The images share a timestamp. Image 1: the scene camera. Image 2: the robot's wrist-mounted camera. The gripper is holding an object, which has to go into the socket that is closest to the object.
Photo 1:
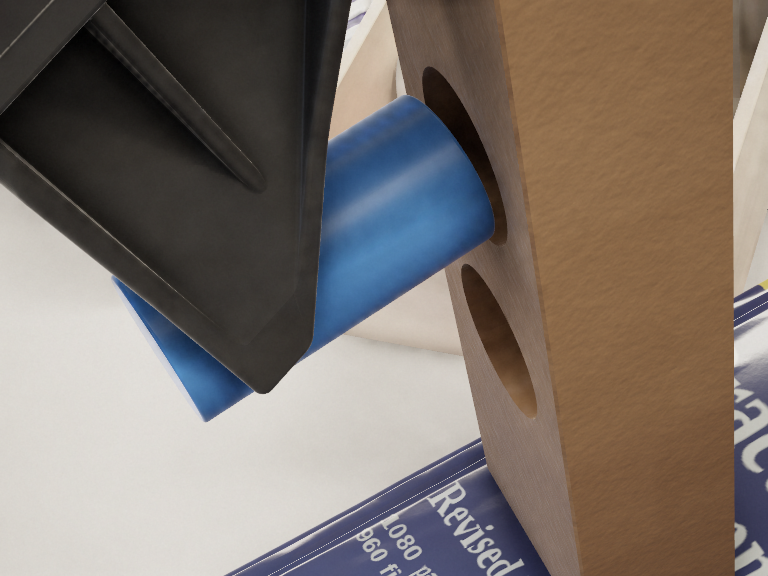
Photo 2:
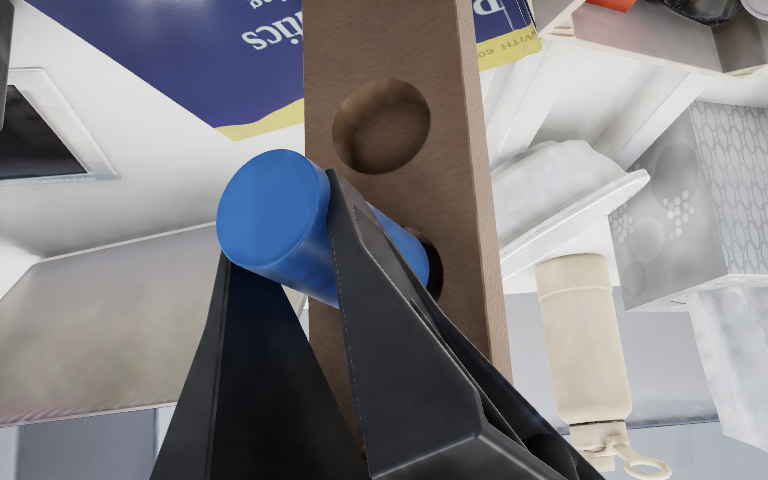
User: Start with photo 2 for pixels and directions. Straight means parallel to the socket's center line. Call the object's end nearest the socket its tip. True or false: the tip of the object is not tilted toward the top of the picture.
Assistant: True
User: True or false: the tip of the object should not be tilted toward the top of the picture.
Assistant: False
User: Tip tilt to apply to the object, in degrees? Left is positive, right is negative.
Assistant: +9°
